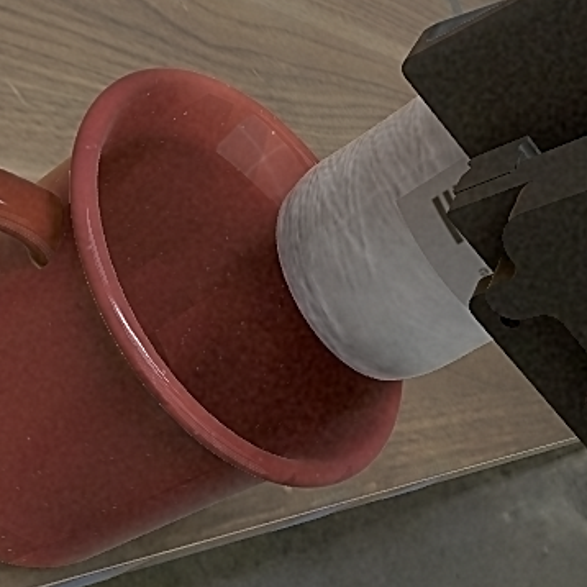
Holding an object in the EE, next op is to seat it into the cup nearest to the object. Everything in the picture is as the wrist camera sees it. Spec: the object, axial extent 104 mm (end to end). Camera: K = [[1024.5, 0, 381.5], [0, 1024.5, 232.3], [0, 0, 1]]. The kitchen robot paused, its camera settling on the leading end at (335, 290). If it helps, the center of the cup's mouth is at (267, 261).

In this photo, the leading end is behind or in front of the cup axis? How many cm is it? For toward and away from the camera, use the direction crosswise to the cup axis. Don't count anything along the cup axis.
Behind, 1.0 cm
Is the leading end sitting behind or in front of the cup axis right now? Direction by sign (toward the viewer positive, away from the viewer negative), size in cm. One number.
-1.0
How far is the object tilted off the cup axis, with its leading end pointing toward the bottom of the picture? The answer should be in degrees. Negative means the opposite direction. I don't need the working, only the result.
+1
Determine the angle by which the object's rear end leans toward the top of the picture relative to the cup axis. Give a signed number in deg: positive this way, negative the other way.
+1
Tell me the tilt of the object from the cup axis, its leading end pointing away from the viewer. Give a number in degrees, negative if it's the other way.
-4
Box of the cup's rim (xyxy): [99, 80, 396, 461]
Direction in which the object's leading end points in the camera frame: [-0.79, 0.48, 0.39]
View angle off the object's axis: 63°
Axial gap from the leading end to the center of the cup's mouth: 0.5 cm
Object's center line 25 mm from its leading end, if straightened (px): (429, 238)
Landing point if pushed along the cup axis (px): (318, 299)
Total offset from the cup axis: 1.6 cm
